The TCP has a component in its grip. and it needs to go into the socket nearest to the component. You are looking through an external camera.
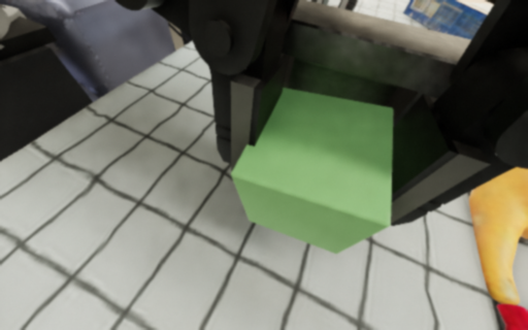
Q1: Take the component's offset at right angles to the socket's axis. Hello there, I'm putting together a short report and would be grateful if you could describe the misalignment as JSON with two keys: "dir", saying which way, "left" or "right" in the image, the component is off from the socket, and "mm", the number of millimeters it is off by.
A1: {"dir": "left", "mm": 0.7}

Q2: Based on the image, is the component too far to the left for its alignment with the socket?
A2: Yes

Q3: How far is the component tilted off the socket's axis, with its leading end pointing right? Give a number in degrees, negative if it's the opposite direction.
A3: 1

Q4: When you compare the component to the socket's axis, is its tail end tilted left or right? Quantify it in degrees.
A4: 1 deg left

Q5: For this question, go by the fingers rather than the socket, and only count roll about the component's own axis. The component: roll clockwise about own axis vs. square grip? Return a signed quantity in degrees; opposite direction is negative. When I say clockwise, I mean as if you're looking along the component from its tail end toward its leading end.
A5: -8

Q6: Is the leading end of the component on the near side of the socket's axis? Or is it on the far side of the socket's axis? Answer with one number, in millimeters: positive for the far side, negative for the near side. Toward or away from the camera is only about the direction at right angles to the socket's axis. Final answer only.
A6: 3.8

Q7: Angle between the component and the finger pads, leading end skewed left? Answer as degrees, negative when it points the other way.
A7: 0

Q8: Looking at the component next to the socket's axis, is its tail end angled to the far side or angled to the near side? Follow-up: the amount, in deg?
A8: 4 deg to the far side

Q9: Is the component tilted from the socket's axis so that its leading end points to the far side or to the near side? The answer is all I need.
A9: Near side

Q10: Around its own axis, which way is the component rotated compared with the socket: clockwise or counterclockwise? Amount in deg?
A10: 7 deg counterclockwise
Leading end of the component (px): (320, 136)
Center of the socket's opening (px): (324, 124)
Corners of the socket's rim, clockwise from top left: (287, 55), (419, 92), (349, 170), (270, 143)
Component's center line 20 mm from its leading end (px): (307, 179)
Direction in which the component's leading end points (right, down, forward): [0.36, -0.79, 0.50]
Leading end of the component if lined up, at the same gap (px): (323, 129)
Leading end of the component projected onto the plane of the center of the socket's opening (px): (321, 131)
